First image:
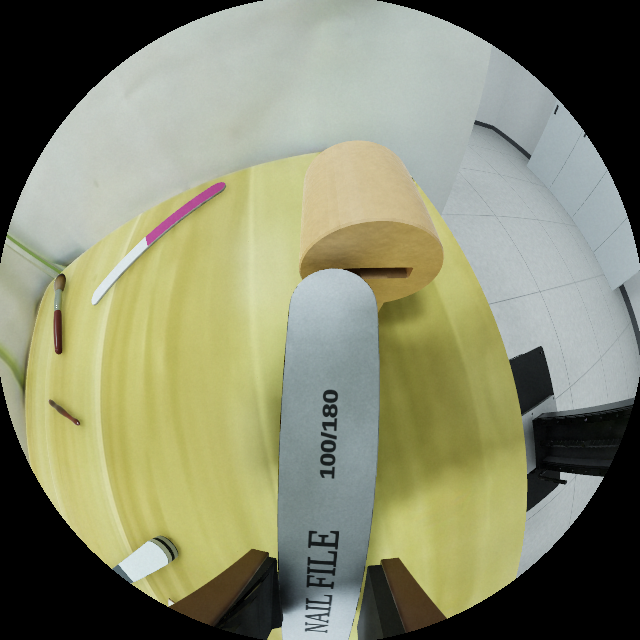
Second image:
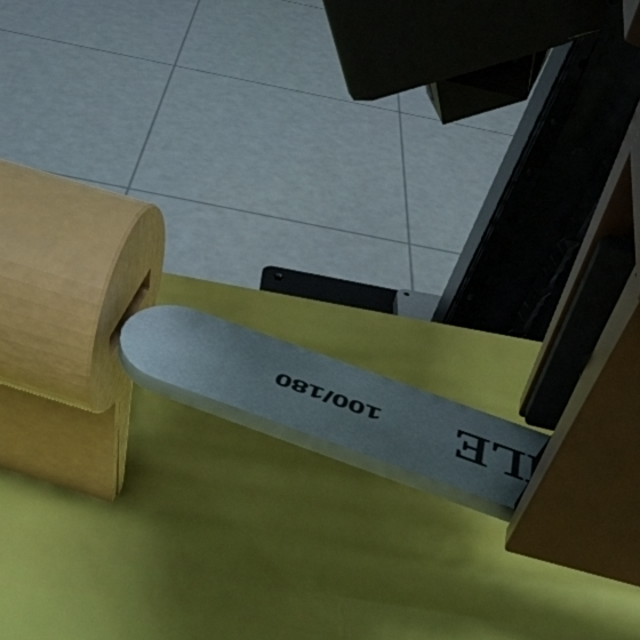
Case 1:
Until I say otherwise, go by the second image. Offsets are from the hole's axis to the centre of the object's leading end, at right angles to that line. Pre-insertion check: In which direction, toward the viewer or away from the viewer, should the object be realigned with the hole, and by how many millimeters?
Away from the viewer, 11.1 mm
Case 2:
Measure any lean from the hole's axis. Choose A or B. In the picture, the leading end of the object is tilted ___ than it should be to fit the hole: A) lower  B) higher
B
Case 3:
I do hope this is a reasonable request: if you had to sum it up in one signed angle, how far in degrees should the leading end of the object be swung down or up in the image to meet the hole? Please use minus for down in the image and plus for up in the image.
-2.8°
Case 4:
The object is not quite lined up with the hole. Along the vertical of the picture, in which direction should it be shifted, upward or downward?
Upward
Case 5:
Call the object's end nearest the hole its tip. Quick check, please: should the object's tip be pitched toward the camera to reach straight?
Yes
